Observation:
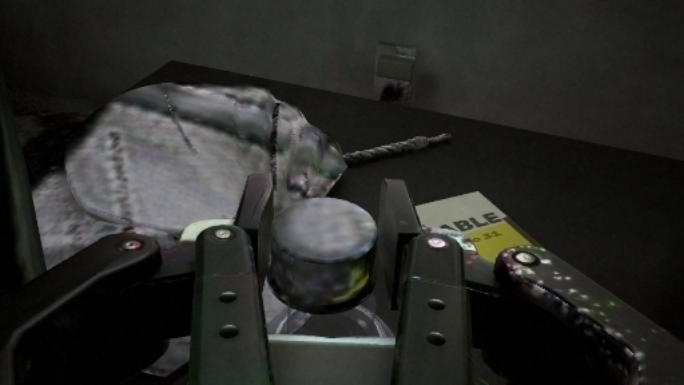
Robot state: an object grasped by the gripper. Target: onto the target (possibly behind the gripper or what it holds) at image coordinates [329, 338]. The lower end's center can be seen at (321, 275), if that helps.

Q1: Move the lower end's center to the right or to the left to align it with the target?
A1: Right
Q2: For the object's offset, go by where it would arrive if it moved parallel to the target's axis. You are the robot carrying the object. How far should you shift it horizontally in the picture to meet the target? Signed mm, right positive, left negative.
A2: +3 mm
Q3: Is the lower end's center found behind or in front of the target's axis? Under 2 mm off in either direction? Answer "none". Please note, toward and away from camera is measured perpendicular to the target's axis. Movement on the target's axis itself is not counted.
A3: Behind
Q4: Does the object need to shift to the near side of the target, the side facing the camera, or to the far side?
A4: near
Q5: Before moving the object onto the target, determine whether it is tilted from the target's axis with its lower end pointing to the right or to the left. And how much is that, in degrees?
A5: Right, 0.2°
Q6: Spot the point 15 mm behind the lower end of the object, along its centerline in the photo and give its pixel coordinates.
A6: (323, 235)
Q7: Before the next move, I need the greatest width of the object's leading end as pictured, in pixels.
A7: 110 px
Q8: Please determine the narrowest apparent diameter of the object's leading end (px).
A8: 76 px
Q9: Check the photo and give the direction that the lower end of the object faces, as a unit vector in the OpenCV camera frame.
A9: [-0.06, 0.82, 0.56]
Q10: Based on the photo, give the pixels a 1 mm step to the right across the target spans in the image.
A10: 3.3
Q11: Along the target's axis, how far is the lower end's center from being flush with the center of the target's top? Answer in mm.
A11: 20 mm
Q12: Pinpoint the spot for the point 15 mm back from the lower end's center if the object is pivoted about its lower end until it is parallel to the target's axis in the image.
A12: (324, 234)
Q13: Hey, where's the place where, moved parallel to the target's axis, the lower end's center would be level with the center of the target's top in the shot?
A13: (319, 323)
